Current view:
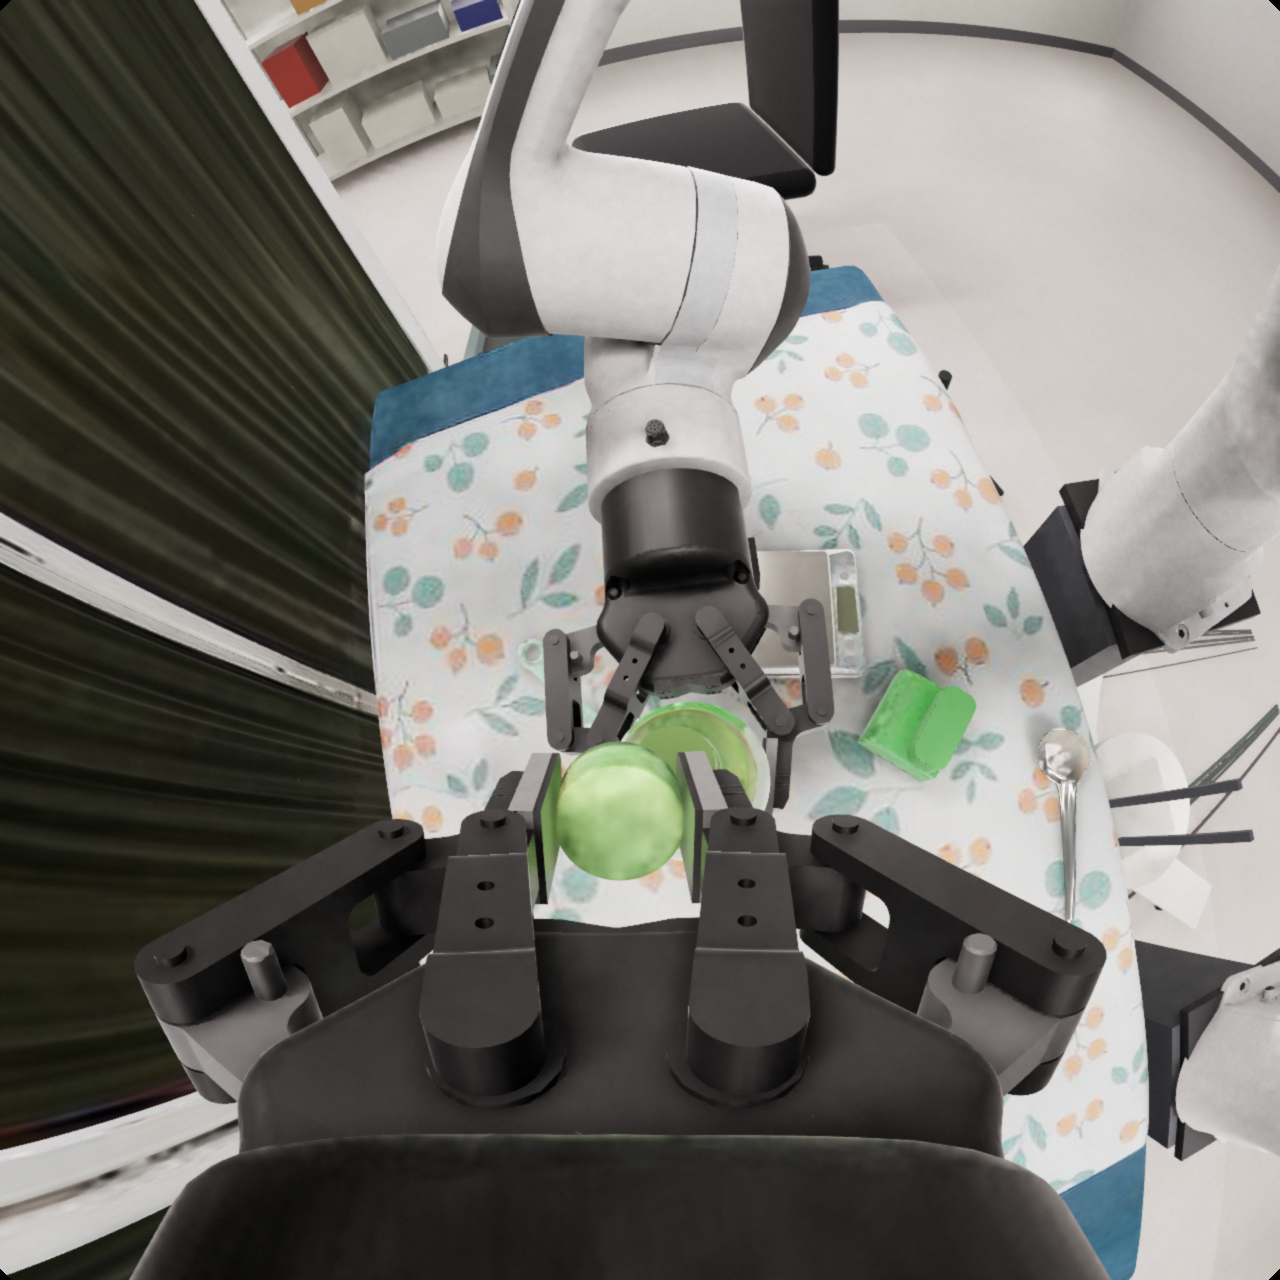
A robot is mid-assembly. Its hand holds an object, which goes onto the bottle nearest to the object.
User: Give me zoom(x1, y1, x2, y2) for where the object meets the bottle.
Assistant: zoom(520, 680, 760, 920)
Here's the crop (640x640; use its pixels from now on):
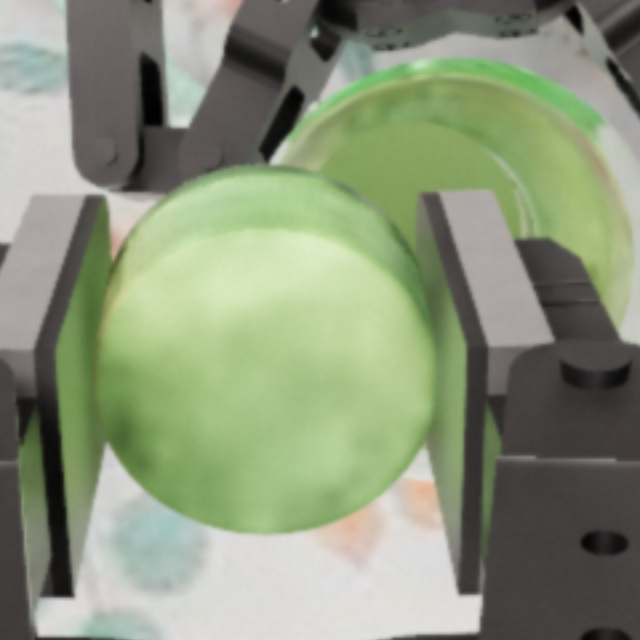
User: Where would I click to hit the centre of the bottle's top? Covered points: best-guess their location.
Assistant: (409, 231)
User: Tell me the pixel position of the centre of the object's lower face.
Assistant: (265, 316)
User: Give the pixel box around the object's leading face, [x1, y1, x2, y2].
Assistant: [104, 163, 425, 458]
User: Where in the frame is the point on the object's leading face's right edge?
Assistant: (426, 303)
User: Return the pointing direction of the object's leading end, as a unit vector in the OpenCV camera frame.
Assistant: [-0.03, -0.13, 0.99]
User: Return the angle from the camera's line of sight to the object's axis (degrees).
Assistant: 22°
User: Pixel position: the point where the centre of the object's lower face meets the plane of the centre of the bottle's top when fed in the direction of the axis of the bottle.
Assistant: (321, 328)
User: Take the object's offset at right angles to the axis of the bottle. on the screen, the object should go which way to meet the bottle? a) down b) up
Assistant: b
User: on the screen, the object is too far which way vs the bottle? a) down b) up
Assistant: a
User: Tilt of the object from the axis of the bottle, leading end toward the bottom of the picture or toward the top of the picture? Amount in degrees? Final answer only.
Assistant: up, 25°
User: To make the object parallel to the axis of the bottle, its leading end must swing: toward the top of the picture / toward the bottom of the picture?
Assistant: down
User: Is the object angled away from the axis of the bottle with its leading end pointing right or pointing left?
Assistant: left
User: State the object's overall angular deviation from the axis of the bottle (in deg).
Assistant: 27°
